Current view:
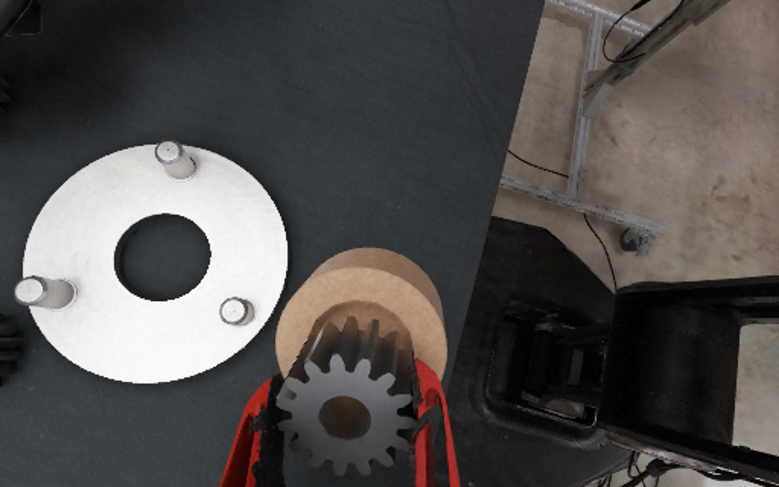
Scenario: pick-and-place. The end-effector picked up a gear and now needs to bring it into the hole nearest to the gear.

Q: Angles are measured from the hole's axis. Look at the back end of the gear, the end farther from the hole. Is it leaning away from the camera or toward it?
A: Away

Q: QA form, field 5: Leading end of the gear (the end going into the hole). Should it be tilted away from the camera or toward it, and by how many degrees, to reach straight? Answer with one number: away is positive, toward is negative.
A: 3.2°

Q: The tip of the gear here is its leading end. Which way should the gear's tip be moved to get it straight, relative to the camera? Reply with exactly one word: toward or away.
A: away

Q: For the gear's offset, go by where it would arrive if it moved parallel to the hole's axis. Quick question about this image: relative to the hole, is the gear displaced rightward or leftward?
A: It's displaced rightward.

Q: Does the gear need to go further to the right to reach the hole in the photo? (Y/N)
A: N

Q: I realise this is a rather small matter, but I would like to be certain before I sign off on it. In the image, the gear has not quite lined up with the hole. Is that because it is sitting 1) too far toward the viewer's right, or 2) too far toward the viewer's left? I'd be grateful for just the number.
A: 1

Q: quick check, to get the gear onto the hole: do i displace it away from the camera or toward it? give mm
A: away from the camera, 4.5 mm
